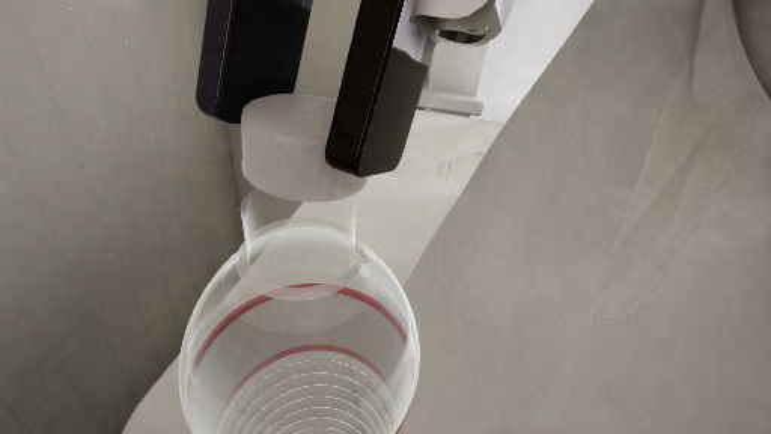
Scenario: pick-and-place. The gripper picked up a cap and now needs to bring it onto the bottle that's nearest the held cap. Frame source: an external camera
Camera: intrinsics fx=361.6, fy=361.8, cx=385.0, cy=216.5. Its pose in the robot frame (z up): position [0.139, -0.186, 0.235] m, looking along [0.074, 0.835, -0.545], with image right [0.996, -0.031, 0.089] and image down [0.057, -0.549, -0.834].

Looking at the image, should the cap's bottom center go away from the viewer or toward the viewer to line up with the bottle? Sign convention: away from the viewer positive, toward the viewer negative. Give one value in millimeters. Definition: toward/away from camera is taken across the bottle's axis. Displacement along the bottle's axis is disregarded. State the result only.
-8.3

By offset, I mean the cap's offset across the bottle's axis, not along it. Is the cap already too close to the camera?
No

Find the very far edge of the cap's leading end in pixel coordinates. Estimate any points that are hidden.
(306, 143)

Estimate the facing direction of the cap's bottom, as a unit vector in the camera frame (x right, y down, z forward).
[-0.18, 0.82, 0.55]

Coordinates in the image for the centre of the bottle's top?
(302, 250)

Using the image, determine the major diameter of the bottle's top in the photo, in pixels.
129

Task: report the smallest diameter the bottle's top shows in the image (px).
79

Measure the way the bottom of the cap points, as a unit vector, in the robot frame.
[-0.09, 0.01, -1.00]

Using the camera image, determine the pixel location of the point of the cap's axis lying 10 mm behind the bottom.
(310, 126)

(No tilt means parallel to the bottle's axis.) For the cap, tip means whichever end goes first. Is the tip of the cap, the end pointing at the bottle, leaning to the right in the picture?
No

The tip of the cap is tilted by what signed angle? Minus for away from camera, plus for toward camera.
-1.7°

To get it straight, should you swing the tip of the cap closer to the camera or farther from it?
closer

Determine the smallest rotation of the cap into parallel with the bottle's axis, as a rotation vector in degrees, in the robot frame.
[-1, -5, 0]

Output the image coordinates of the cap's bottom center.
(307, 169)

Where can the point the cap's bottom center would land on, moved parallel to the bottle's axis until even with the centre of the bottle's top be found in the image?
(309, 229)

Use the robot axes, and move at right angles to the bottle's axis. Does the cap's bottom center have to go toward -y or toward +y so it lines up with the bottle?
-y

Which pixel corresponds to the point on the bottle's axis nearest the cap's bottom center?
(299, 187)

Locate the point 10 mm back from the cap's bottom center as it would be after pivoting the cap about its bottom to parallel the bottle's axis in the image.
(306, 126)

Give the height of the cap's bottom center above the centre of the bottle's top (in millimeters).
16.6

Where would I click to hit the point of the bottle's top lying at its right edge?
(364, 246)
